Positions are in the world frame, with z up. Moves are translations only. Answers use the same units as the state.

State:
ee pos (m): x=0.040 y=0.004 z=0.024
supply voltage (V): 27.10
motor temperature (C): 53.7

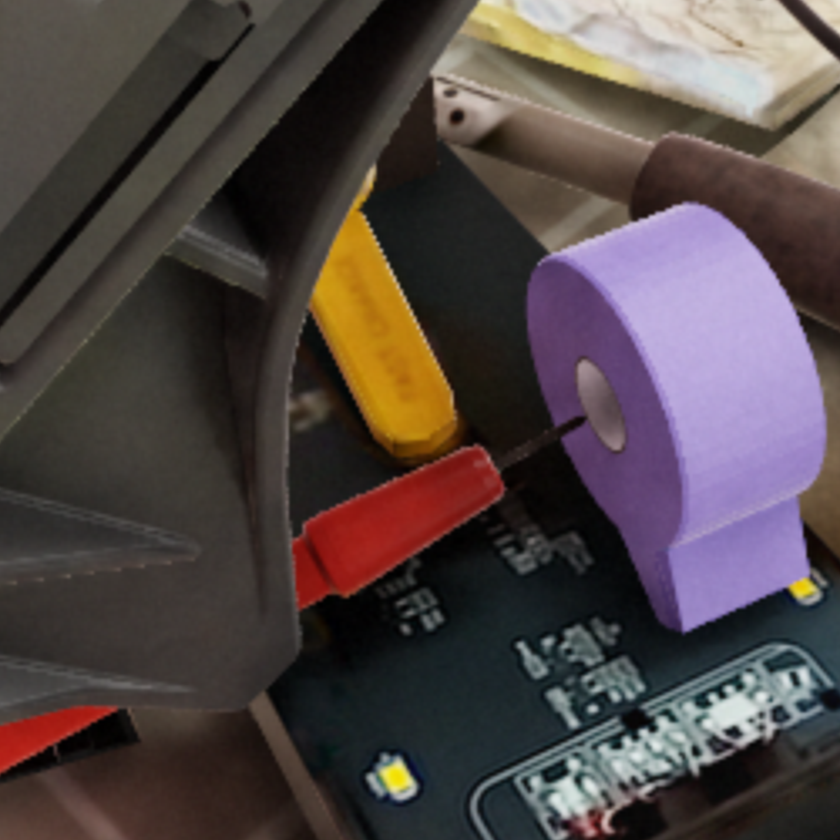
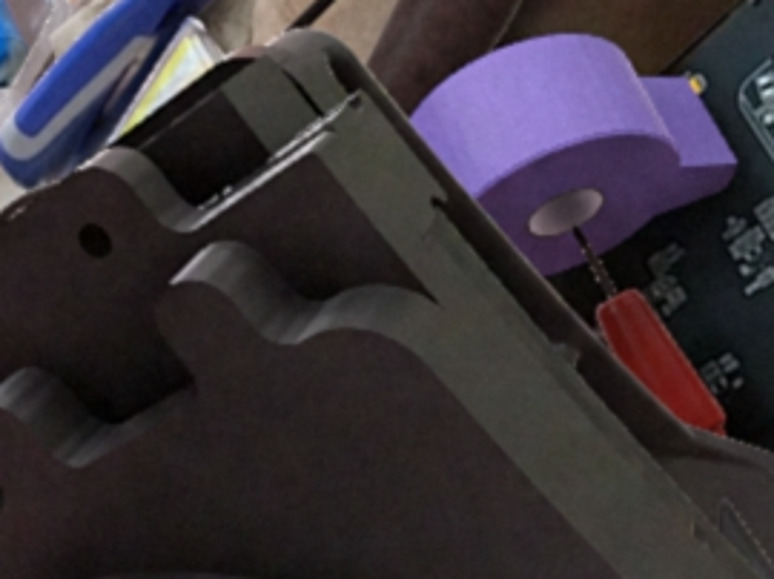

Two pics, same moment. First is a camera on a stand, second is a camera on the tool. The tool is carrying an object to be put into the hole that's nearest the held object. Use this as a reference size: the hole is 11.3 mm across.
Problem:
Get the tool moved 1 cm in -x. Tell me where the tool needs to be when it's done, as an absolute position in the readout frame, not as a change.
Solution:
x=0.030 y=0.004 z=0.024
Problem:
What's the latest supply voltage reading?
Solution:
27.10 V
